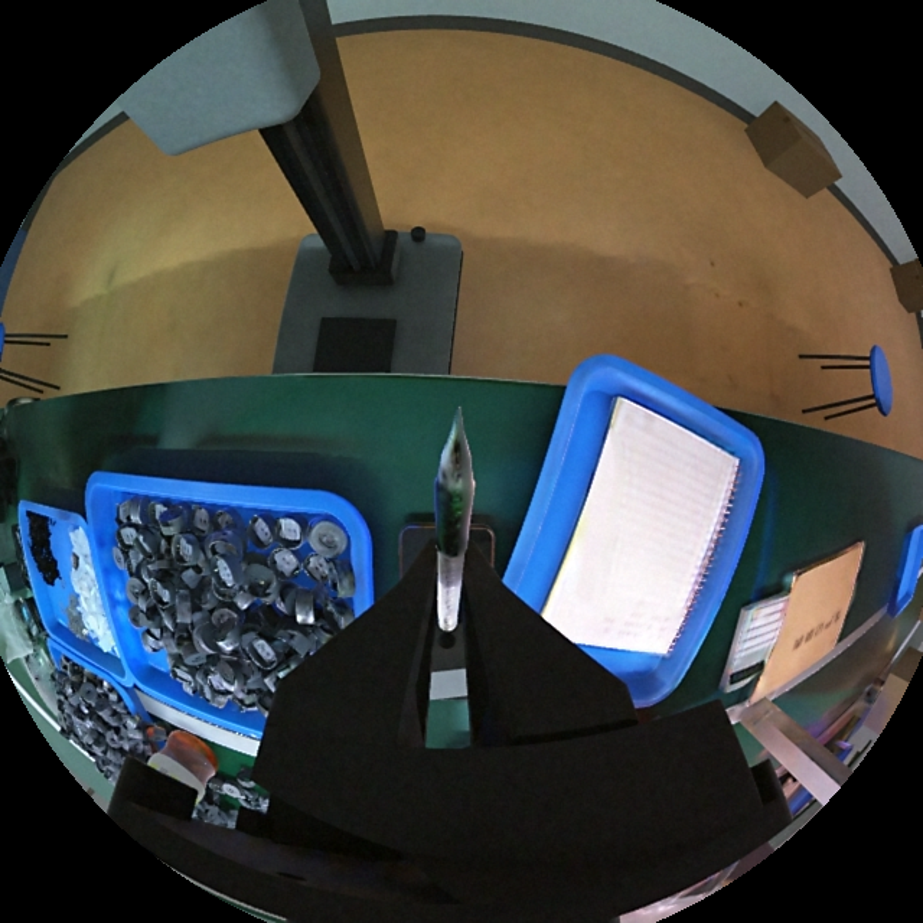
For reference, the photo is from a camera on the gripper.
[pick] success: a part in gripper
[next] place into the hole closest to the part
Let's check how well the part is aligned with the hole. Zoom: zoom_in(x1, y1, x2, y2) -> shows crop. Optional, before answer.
zoom_in(390, 570, 540, 720)
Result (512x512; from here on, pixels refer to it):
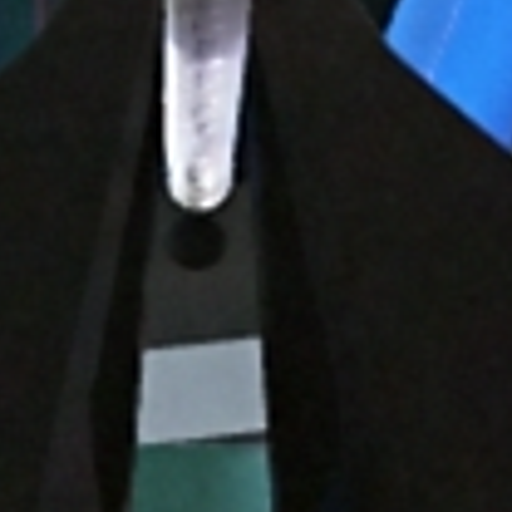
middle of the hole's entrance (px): (195, 242)
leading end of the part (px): (198, 182)
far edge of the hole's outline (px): (197, 214)
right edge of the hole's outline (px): (228, 244)
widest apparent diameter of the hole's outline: 65 px
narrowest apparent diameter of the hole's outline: 55 px
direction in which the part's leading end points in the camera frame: [-0.05, 0.69, 0.72]
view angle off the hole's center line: 26 degrees
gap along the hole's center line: 31.2 mm
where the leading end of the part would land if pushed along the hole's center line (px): (193, 266)

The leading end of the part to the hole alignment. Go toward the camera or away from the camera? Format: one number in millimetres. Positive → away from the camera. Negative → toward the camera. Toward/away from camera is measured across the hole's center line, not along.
4.8

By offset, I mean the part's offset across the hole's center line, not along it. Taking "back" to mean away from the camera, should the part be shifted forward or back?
back

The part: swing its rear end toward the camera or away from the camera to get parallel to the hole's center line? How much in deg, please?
away, 11 degrees
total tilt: 11 degrees
